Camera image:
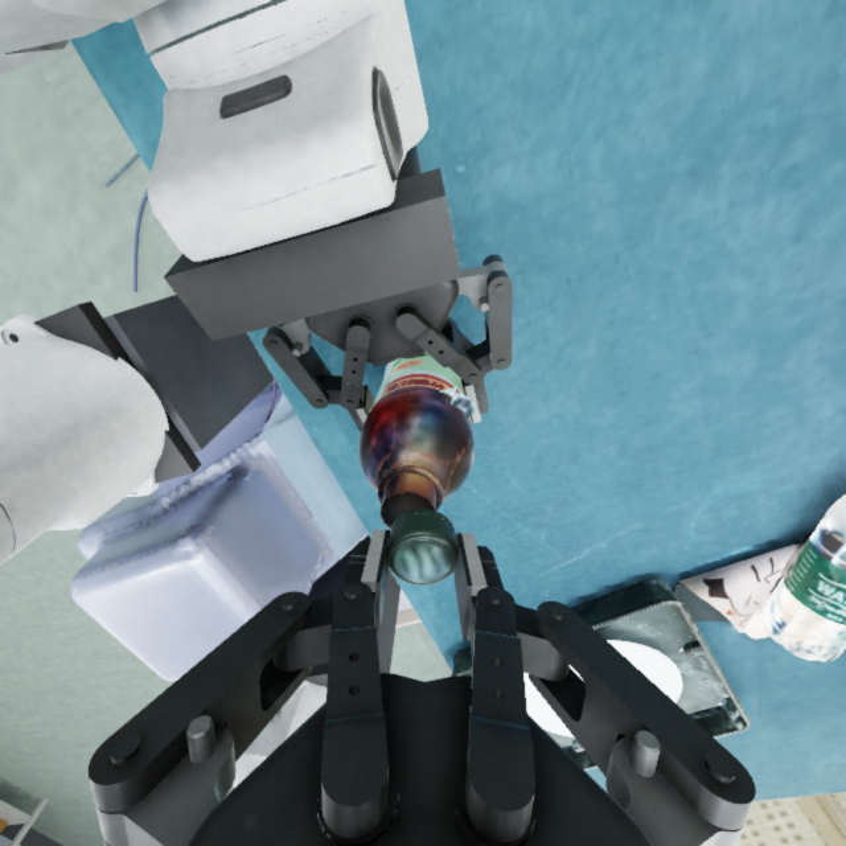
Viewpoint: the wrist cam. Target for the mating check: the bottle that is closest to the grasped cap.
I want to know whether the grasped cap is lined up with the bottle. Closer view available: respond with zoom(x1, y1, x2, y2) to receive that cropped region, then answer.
zoom(320, 450, 490, 620)
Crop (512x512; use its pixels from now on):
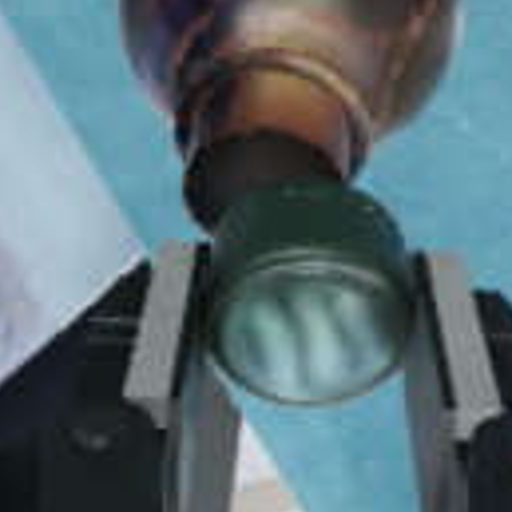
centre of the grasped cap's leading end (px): [309, 256]
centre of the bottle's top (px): [264, 192]
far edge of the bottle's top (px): [258, 255]
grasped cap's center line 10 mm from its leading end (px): [309, 306]
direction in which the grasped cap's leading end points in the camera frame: [0.00, -0.45, 0.89]
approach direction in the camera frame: [0.06, -0.46, 0.89]
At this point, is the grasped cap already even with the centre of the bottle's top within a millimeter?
no
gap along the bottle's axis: 11.1 mm
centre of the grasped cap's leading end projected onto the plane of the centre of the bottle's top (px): [313, 206]
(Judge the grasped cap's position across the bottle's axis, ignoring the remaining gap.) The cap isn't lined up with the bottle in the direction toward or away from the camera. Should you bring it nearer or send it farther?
Nearer
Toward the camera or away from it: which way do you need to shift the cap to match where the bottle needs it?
Toward
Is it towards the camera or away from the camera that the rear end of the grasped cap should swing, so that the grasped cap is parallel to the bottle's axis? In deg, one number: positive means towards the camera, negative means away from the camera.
-1
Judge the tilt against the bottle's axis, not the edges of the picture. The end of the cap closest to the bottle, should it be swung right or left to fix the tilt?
It should be swung right.
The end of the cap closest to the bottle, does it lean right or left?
It leans left.
